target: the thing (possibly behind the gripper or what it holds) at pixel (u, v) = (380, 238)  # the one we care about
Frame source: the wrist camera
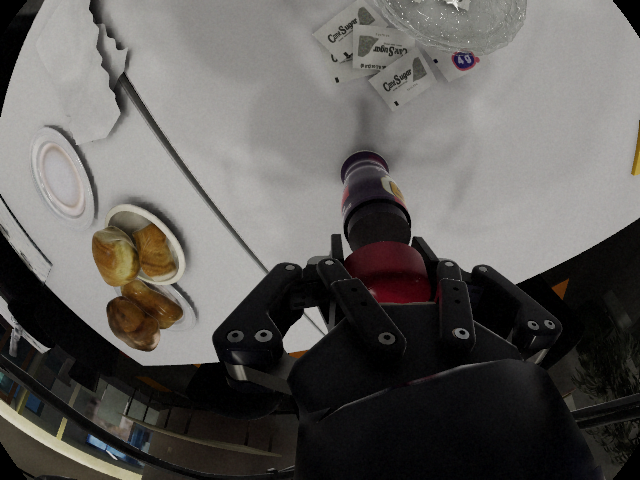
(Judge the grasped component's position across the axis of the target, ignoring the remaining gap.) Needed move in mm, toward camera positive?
3.3 mm

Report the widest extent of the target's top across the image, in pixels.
63 px

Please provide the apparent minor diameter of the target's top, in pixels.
49 px

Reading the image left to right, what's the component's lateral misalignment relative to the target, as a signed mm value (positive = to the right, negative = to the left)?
-2.8 mm

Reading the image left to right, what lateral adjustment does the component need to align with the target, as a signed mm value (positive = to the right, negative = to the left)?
+2.8 mm

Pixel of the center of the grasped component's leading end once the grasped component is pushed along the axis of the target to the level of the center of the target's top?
[376, 243]

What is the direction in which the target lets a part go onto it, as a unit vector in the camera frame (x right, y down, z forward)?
[0.05, -0.61, 0.79]

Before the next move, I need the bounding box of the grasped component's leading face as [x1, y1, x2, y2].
[339, 240, 424, 299]

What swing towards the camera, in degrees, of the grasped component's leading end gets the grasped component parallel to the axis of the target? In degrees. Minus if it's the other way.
-3

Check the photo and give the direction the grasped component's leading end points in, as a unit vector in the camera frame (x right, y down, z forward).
[0.04, -0.65, 0.76]

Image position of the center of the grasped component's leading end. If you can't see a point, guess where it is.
[382, 273]

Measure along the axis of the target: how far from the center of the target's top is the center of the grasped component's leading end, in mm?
28.0 mm

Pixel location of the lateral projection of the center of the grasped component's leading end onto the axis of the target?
[386, 268]

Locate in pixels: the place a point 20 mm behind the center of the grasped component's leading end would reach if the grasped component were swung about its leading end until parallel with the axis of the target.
[386, 300]
